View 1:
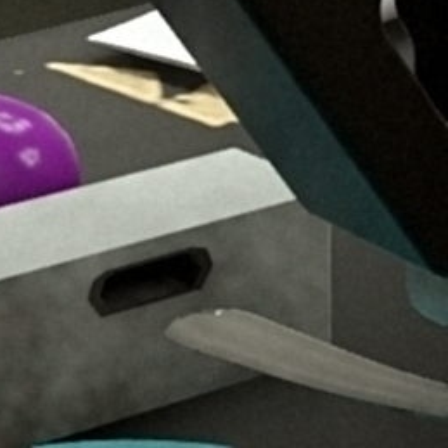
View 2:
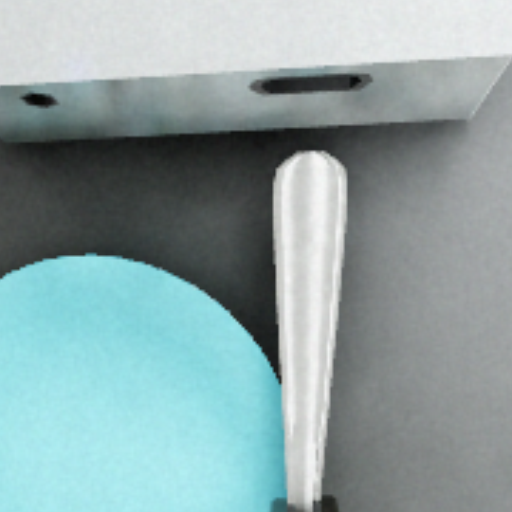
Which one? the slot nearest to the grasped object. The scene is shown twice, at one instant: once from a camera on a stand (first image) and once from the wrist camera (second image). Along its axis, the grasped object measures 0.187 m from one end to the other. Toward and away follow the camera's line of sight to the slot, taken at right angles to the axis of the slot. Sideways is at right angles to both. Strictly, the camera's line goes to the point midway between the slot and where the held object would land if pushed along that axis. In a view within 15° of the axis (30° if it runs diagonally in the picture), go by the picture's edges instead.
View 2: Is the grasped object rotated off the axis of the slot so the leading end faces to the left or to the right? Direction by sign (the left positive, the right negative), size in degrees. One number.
-1

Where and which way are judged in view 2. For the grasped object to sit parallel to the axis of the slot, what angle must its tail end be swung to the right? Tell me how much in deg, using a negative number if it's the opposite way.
1

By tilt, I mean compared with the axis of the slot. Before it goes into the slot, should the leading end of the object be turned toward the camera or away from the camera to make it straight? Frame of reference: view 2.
toward

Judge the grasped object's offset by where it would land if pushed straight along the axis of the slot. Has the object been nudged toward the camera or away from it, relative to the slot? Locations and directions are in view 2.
Away from it

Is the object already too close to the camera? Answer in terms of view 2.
No

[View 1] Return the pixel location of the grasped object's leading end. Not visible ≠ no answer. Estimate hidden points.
(190, 319)

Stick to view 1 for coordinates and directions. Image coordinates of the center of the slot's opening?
(151, 280)

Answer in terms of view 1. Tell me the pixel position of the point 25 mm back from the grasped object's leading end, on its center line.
(286, 356)

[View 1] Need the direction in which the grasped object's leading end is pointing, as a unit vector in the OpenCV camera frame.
[-0.47, -0.15, 0.87]

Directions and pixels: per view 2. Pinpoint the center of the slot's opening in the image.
(310, 84)

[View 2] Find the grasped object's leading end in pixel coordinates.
(310, 153)

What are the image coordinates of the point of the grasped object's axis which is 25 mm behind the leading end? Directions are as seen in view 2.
(308, 282)

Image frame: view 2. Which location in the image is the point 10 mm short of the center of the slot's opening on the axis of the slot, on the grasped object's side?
(310, 144)

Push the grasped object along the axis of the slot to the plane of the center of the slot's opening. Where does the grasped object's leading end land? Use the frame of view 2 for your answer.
(310, 91)

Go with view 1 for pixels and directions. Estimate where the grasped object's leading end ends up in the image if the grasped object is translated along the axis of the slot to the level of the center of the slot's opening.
(152, 299)

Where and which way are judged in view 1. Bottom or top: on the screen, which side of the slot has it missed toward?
bottom

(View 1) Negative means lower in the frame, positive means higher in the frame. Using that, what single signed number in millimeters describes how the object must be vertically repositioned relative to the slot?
+3 mm
